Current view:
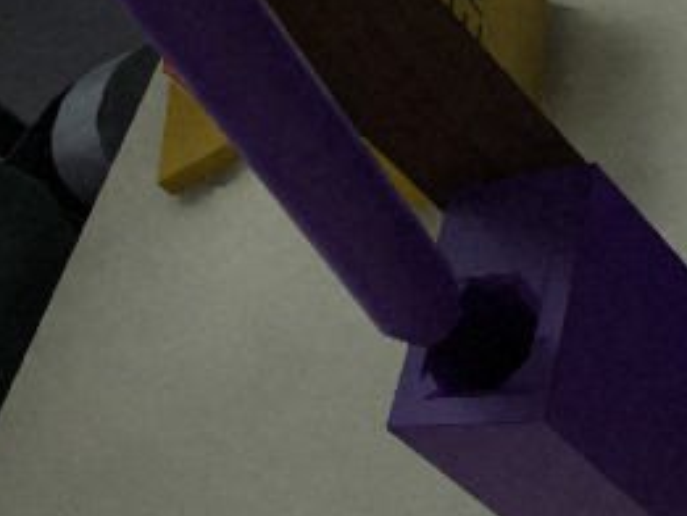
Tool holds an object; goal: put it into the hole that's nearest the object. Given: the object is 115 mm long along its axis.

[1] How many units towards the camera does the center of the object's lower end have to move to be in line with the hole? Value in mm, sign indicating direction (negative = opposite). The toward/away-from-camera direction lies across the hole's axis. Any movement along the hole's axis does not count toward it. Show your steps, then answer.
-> Leading end at (430, 317), hole at (482, 333)
Gap along the axis ≈ 4.8 mm
Pushed straight in, it lands at (455, 340)
Its miss has a component of 16.8 px away from the camera
Scale that way ≈ 6.79 px/mm
Offset = 16.8 / 6.79 = 2.5 mm
=> +2.5

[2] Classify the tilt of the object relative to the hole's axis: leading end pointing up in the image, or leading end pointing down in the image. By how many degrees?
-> 8° down

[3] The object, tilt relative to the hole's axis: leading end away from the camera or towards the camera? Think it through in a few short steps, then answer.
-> Leading end at (430, 317)
30 mm back along its center line: (294, 135)
If it were straight, that would be at (246, 155)
The difference has a component of 18.1 px towards the camera
At about 5.9 px/mm, that's 18.1 / 5.9 = 3.1 mm
Its tail end leans asin(3.1 / 30) = 6° that way, so its leading end points away from the camera
=> Away

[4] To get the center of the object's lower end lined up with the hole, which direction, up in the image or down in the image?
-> Up
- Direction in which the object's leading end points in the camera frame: [0.41, 0.71, 0.57]
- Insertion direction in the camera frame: [0.56, 0.64, 0.52]
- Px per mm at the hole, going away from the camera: 6.9
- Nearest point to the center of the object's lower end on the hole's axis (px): (457, 311)
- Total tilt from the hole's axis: 10°
